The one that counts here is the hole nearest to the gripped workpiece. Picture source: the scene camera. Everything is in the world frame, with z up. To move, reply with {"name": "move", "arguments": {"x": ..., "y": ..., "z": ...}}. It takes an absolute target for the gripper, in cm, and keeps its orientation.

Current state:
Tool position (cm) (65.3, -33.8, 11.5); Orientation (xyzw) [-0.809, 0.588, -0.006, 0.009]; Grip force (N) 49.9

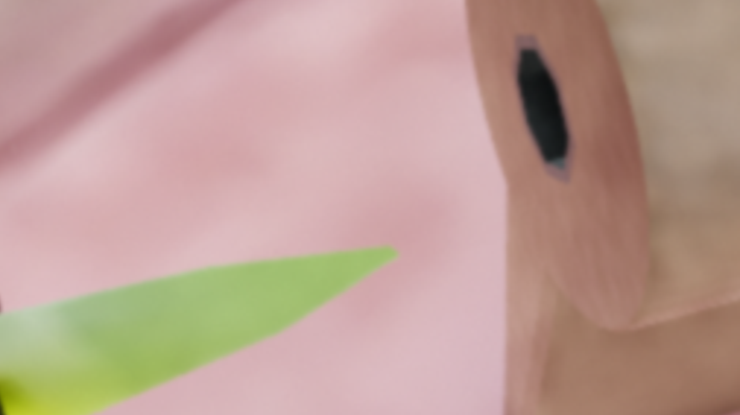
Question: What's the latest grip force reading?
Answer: 49.9 N

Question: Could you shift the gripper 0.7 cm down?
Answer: {"name": "move", "arguments": {"x": 65.3, "y": -33.8, "z": 10.8}}
